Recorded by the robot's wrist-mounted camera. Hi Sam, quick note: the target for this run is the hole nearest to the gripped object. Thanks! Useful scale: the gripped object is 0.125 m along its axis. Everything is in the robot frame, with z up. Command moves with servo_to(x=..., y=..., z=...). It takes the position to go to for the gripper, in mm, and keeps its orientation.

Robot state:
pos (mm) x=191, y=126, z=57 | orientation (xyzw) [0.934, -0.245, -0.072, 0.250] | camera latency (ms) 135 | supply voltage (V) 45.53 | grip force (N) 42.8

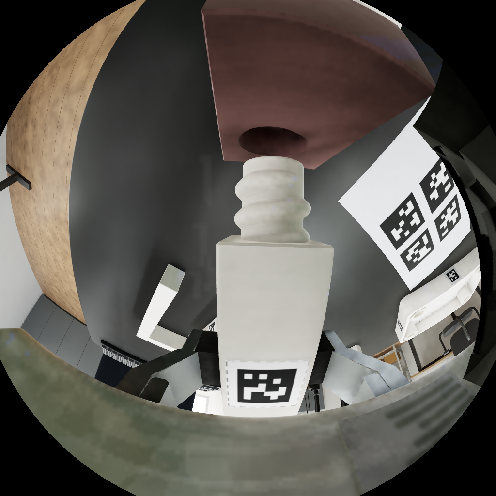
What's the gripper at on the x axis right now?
191 mm
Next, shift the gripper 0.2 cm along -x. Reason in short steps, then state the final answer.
Now at x=191, y=126, z=57
Move by x=-2, y=0, z=0
x: 191 - 2 = 189
y: 126 + 0 = 126
z: 57 + 0 = 57
=> servo_to(x=189, y=126, z=57)
